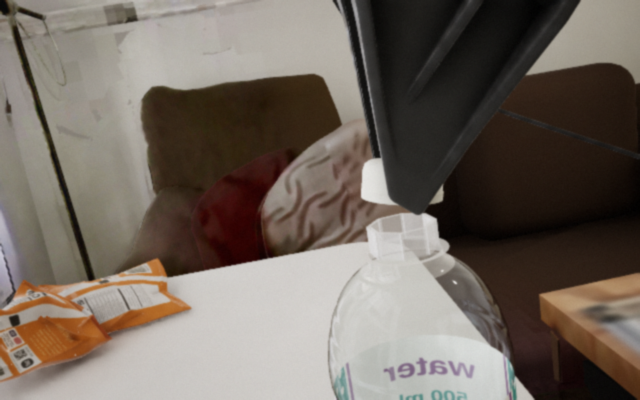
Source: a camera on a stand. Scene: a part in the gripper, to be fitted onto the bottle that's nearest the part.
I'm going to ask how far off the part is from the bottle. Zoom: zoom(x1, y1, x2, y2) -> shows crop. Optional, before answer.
zoom(360, 160, 480, 280)
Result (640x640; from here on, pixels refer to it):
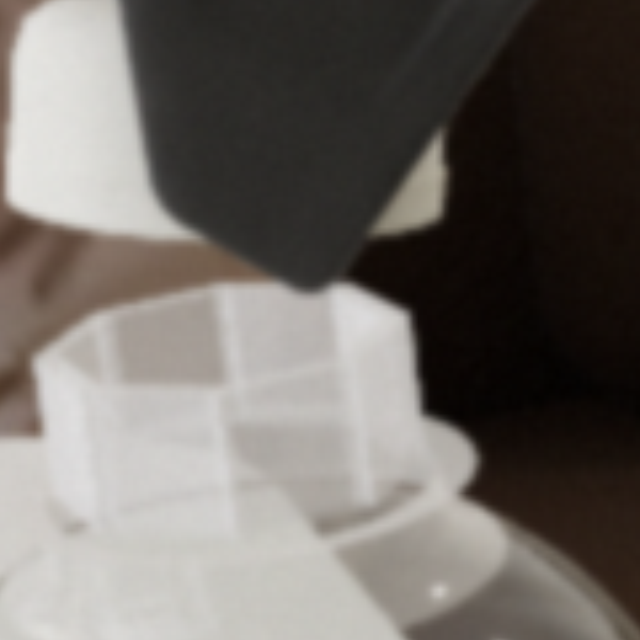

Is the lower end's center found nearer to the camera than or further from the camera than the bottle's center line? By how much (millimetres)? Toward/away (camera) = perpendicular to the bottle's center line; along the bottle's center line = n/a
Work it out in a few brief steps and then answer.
Lower end at [222, 201], bottle at [218, 336]
Gap along the axis ≈ 5.2 mm
Pushed straight on, it lands at [232, 275]
Its miss has a component of 58.3 px further from the camera
Scale that way ≈ 4.41 px/mm
Offset = 58.3 / 4.41 = 13.2 mm
=> further, 13.2 mm

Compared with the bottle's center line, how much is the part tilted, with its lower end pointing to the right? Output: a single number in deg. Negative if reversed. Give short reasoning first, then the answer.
Lower end at [222, 201]
10 mm back along its center line: [227, 50]
If it were straight, that would be at [202, 53]
The difference has a component of 25.1 px to the right
At about 15.49 px/mm, that's 25.1 / 15.49 = 1.6 mm
Its top leans asin(1.6 / 10) = 9° that way, so its lower end points to the left
=> -9

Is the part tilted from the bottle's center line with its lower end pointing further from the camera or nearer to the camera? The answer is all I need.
nearer

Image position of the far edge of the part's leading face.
[214, 164]

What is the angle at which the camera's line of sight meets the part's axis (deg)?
80°

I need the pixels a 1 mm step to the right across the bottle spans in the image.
16.1

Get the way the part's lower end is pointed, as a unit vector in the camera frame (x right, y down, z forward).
[-0.01, 0.98, 0.18]
